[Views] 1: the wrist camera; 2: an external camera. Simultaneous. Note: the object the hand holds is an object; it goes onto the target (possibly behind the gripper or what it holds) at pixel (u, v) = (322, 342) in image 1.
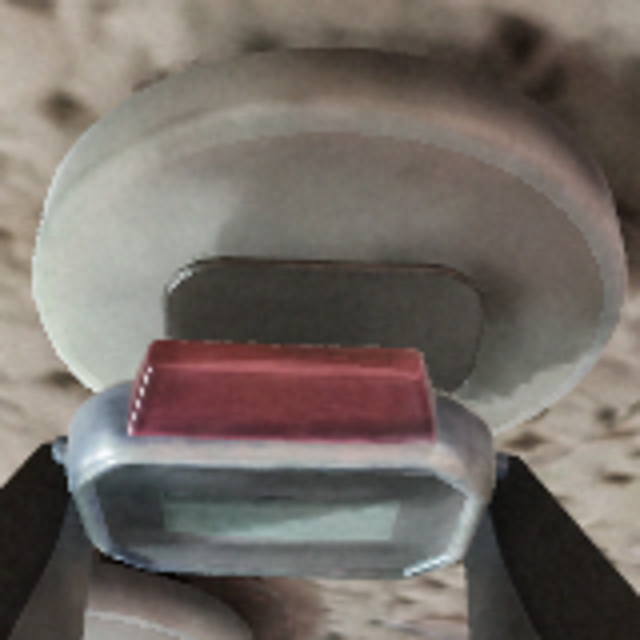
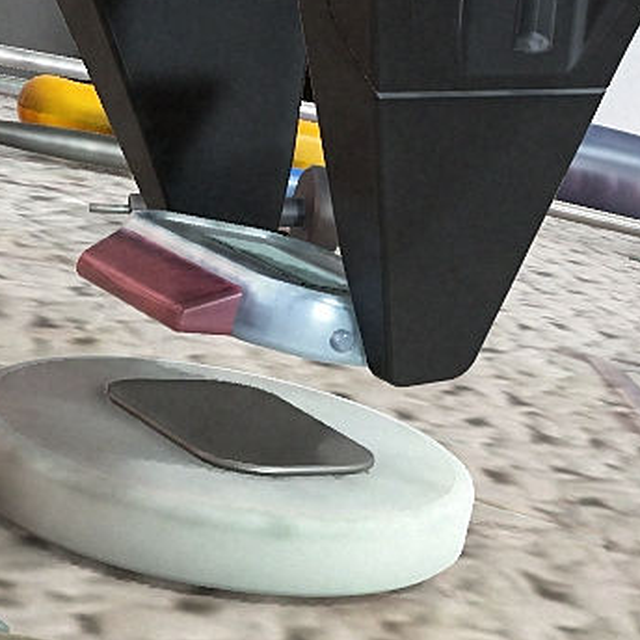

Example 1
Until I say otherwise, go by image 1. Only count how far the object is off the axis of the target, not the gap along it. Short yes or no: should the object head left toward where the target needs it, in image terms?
No

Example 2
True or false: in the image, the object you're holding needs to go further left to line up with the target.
False

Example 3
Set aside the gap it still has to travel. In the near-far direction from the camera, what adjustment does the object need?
Move it farther from the camera.

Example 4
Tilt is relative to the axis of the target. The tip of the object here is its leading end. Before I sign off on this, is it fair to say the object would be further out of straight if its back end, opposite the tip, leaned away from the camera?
Yes

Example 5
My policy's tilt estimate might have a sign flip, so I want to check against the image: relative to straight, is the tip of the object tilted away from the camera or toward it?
The tip is tilted toward the camera.
